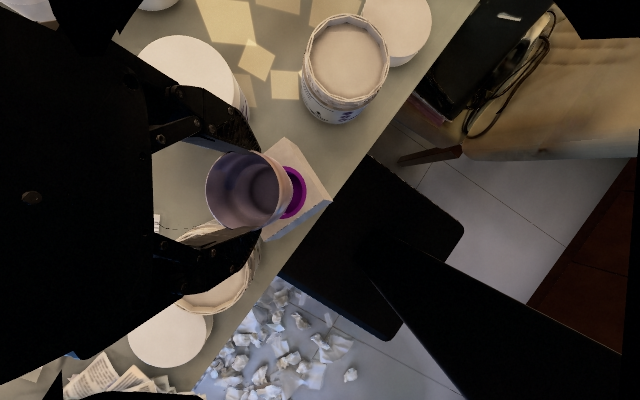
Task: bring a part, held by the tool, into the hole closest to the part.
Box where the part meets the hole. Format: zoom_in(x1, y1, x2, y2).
zoom_in(200, 130, 330, 260)
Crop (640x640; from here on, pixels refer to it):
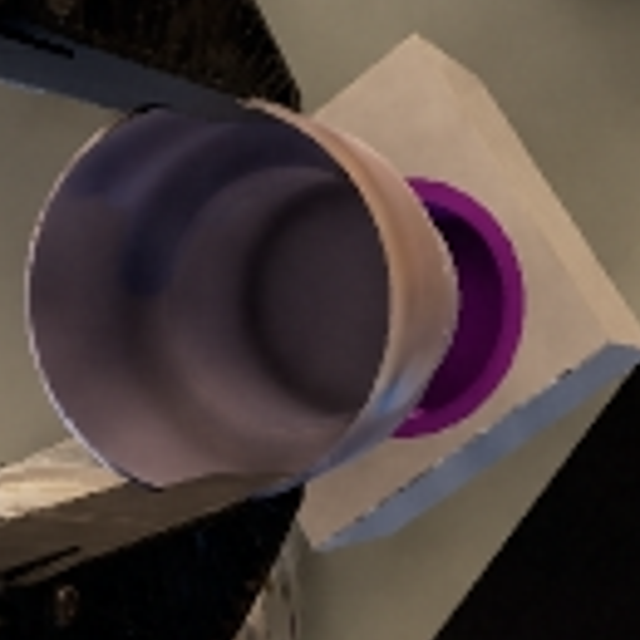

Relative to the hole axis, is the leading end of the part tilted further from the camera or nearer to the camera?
Further

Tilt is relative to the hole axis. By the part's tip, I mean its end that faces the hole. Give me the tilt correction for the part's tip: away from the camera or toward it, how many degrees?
Toward the camera, 7°

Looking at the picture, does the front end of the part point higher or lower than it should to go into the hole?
higher

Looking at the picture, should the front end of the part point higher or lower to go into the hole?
lower

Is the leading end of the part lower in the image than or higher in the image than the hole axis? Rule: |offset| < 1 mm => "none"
none

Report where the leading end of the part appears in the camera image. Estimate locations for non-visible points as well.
(352, 297)

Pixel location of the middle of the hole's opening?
(402, 307)

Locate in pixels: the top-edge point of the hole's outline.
(422, 200)

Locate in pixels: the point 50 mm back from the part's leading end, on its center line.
(224, 300)

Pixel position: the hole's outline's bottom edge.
(382, 414)

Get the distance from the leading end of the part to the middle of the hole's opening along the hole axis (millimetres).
21.4 mm

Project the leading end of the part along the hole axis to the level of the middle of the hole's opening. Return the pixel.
(401, 306)

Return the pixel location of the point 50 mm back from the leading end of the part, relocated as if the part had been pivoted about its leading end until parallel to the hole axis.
(196, 268)

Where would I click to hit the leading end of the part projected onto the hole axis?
(354, 298)
